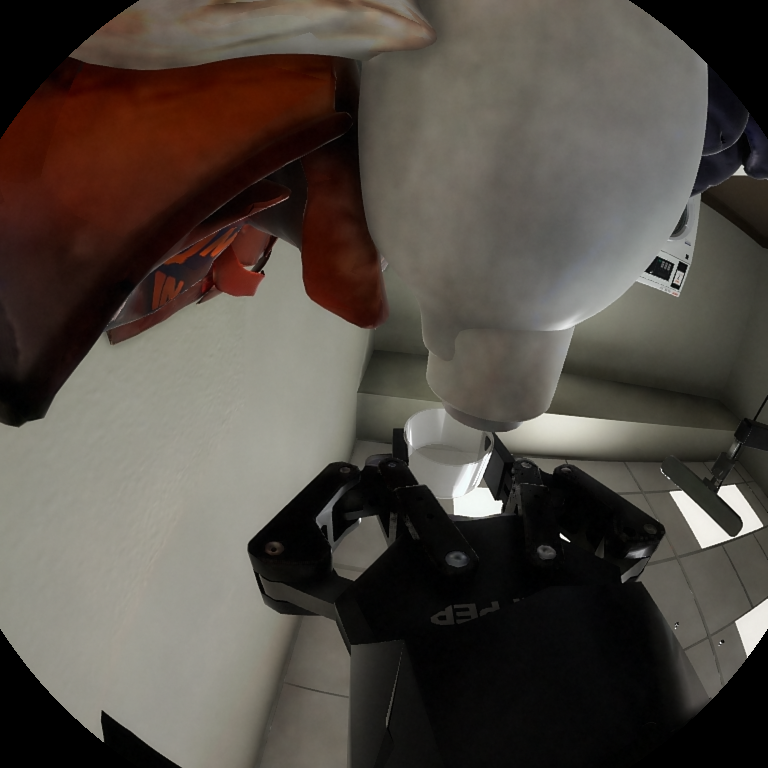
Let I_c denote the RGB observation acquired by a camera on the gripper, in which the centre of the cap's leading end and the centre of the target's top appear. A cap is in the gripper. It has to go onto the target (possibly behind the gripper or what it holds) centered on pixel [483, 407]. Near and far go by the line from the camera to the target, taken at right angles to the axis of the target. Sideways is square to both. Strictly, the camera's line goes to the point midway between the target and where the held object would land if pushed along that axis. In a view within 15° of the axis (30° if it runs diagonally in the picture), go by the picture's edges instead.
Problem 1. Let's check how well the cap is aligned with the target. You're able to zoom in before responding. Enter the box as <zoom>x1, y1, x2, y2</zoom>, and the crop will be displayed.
<zoom>320, 310, 560, 550</zoom>
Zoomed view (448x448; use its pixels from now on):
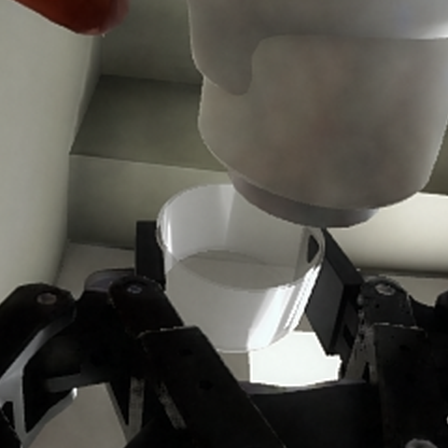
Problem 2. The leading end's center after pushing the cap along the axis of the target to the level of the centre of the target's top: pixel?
(254, 172)
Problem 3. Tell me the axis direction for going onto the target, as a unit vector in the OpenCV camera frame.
[0.07, -0.88, -0.47]
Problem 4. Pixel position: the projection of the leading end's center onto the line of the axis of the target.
(290, 238)
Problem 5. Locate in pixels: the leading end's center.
(241, 230)
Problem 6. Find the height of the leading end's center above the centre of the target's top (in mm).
18.3 mm
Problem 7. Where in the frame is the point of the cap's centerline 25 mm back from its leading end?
(228, 295)
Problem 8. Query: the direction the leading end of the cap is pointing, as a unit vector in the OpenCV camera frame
[0.03, -0.86, -0.51]
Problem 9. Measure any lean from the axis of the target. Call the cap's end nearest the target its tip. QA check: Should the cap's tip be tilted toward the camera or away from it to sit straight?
The tip should be tilted 3° away from the camera.
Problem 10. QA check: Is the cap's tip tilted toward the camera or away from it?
The tip is tilted 3° toward the camera.
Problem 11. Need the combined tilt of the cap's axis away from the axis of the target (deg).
3°
